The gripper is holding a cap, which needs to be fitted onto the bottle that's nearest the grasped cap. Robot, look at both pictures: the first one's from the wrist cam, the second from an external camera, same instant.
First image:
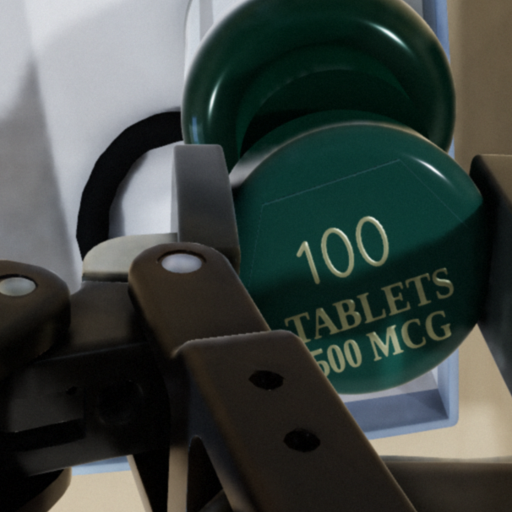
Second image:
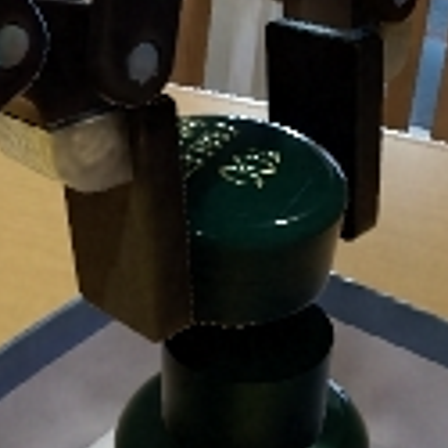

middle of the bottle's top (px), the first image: [334, 162]
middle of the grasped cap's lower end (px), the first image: [338, 234]
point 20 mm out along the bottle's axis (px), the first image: [350, 206]
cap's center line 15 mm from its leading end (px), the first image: [354, 262]
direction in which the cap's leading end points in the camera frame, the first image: [-0.01, -0.25, 0.97]
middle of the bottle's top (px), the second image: [247, 328]
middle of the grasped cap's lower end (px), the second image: [219, 253]
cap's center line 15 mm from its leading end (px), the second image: [228, 180]
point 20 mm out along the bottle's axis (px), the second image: [252, 229]
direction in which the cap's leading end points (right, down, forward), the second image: [-0.12, 0.73, 0.68]
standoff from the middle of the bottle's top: 11.9 mm
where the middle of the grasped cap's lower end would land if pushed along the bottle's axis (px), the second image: [218, 309]
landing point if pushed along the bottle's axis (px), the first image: [330, 207]
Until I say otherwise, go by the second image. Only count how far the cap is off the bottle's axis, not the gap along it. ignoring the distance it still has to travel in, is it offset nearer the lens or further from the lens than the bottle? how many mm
further from the lens, 5.6 mm
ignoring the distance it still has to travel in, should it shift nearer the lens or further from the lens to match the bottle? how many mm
nearer the lens, 5.6 mm
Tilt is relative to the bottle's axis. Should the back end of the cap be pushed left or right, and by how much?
Left, 4°
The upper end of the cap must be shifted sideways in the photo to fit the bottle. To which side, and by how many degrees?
Left, 4°
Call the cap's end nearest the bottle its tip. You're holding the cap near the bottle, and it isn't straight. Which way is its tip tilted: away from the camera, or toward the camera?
away
